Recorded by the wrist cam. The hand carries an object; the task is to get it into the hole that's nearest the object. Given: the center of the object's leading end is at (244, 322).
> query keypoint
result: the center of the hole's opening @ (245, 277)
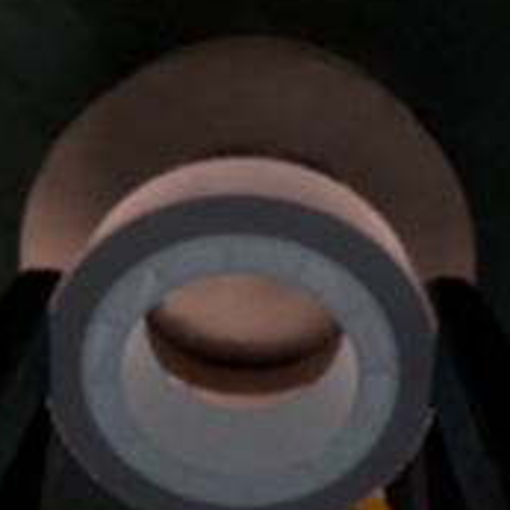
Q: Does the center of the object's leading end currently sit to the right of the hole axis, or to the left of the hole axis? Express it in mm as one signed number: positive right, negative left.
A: +0.5

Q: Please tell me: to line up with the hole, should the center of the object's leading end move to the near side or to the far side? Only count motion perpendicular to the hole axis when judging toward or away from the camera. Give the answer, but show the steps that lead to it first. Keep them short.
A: Leading end at (244, 322), hole at (245, 277)
Gap along the axis ≈ 34.4 mm
Pushed straight in, it lands at (251, 243)
Its miss has a component of 34.2 px to the near side
Scale that way ≈ 5.61 px/mm
Offset = 34.2 / 5.61 = 6.1 mm
Final answer: far side
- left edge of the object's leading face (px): (72, 301)
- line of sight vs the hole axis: 20°
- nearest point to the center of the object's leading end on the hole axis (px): (236, 363)
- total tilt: 0°
